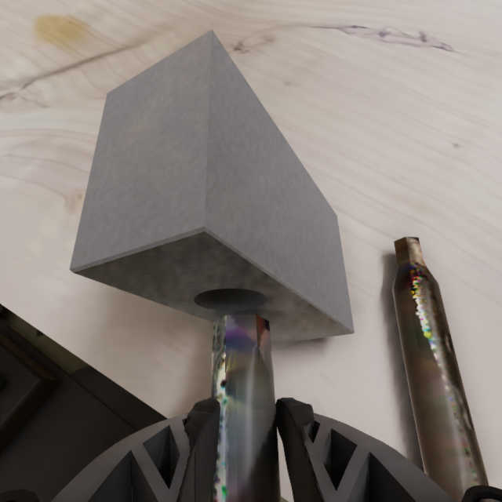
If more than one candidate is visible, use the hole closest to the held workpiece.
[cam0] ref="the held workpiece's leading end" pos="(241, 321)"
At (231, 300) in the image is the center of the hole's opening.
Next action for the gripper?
Shift the held workpiece 3.2 mm to the left and 14.9 mm nearer to the camera. Then slide it straight in.
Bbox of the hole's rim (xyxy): [194, 288, 267, 310]
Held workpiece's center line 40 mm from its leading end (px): (244, 462)
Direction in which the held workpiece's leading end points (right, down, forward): [-0.04, -0.89, 0.46]
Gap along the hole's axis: 2.6 mm
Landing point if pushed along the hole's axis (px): (241, 314)
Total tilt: 2°
